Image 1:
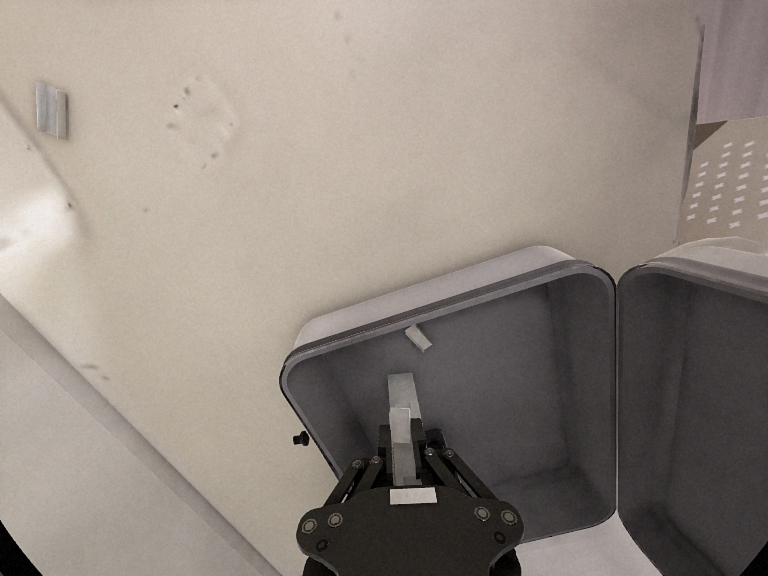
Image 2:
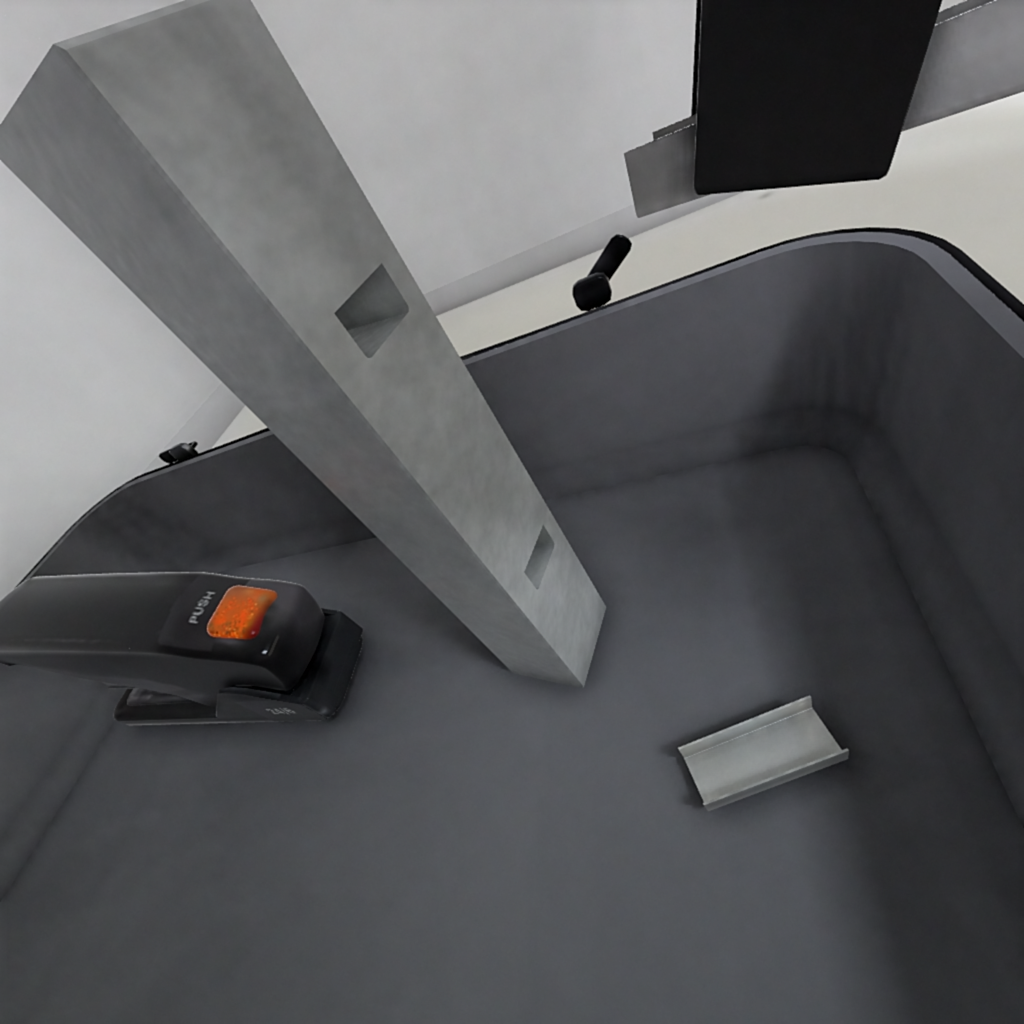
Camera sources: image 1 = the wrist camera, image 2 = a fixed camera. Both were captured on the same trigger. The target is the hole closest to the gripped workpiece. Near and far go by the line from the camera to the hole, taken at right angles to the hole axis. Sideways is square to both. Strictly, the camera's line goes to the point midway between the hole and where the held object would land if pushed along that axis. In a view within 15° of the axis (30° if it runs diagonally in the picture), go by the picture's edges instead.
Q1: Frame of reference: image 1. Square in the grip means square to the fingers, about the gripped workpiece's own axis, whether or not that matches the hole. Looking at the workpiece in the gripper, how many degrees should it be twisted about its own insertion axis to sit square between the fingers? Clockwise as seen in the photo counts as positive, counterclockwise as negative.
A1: -8°

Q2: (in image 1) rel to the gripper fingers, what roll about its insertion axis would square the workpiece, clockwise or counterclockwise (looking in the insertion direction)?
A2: counterclockwise

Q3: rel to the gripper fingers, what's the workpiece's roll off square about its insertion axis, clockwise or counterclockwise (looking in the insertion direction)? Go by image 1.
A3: clockwise

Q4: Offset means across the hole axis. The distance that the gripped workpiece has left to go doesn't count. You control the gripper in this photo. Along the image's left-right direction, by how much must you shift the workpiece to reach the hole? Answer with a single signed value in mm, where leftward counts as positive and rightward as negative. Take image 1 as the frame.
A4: -6.3 mm

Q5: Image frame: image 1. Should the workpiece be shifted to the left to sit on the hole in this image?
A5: No

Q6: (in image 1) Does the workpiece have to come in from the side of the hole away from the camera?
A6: No

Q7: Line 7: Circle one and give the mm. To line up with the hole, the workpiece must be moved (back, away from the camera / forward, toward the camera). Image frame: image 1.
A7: Back, away from the camera, 3.4 mm

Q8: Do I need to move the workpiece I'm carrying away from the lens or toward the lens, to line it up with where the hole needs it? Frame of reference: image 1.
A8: I need to move it away from the lens.

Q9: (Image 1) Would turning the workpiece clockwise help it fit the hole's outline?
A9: No.
